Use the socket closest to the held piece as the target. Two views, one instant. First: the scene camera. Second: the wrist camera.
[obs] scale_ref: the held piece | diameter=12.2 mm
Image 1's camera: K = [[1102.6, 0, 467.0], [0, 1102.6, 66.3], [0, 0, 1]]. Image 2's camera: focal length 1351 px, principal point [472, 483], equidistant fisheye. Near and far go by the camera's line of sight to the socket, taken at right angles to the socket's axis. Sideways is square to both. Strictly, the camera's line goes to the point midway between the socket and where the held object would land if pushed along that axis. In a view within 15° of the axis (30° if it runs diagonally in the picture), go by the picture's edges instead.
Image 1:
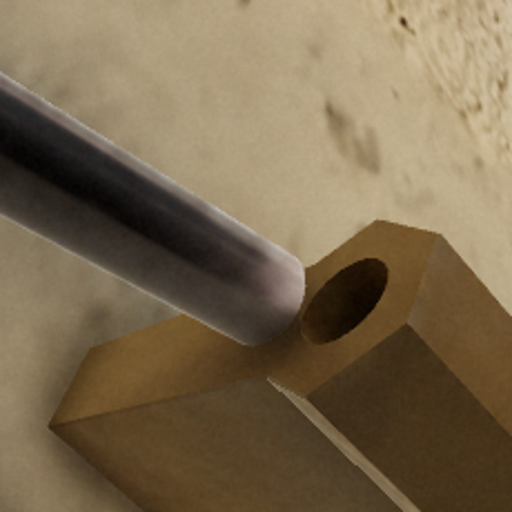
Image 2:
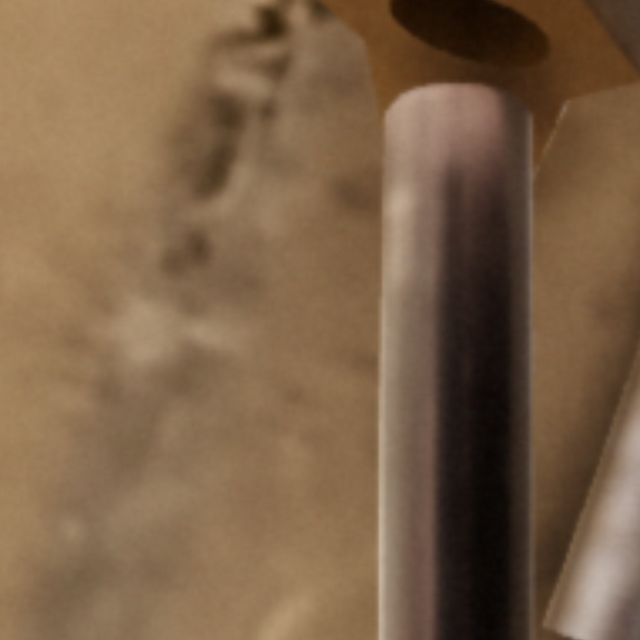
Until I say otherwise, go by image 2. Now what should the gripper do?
Tilt the held piece's rear end 17° to the left and 3° away from the viewer, pivoting on its leading end. Move the held piece 1 mm to the left and 9 mm toward the viewer. Then slide it straight in.
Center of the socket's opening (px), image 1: [344, 300]
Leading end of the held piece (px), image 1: [272, 301]
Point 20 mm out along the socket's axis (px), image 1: [240, 189]
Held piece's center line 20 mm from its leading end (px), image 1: [152, 232]
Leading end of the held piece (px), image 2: [458, 106]
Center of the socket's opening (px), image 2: [469, 28]
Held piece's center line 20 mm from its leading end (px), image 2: [456, 335]
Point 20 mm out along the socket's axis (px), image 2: [392, 260]
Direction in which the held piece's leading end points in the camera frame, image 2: [0.00, -1.00, 0.09]
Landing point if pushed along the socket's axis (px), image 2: [469, 71]
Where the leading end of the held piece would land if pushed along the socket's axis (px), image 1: [289, 319]
